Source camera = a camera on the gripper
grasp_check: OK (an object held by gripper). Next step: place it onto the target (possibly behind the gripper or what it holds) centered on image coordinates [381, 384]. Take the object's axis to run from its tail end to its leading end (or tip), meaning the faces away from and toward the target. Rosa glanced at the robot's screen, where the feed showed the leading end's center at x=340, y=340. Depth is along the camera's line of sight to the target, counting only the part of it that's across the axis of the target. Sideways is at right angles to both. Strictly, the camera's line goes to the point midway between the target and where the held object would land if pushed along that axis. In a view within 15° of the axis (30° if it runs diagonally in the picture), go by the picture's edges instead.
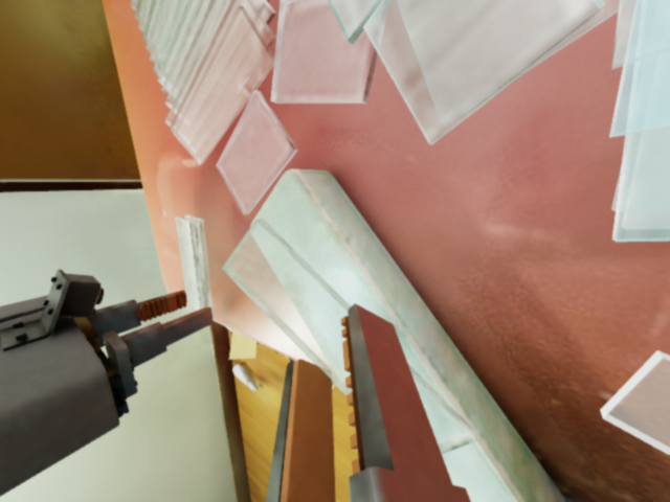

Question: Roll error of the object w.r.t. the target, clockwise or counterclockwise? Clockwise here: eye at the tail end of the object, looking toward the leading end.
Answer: counterclockwise

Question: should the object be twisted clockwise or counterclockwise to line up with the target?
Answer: clockwise

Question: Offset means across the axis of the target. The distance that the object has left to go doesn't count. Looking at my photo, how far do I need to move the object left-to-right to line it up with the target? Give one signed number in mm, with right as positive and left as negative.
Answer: +20.9 mm

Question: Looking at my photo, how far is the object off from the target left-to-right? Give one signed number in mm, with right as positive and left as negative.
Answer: -20.9 mm

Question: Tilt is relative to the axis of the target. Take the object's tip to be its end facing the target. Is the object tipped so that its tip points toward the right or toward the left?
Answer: Its tip points toward the left.

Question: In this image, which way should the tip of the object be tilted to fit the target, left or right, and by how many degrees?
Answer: Right, 15 degrees

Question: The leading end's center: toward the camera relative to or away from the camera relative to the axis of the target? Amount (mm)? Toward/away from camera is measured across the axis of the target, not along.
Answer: toward, 17.7 mm

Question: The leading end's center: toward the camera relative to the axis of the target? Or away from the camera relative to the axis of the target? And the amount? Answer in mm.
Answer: toward, 17.7 mm

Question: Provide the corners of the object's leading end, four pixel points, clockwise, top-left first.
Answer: x=262, y=217, x=473, y=429, x=414, y=454, x=228, y=265

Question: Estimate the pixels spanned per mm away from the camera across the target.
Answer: 1.7

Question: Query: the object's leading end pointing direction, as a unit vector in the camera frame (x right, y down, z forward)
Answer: [0.32, -0.27, 0.91]

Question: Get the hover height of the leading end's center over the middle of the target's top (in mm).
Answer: 16.1 mm

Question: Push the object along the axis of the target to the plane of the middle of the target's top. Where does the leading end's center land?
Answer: x=364, y=320
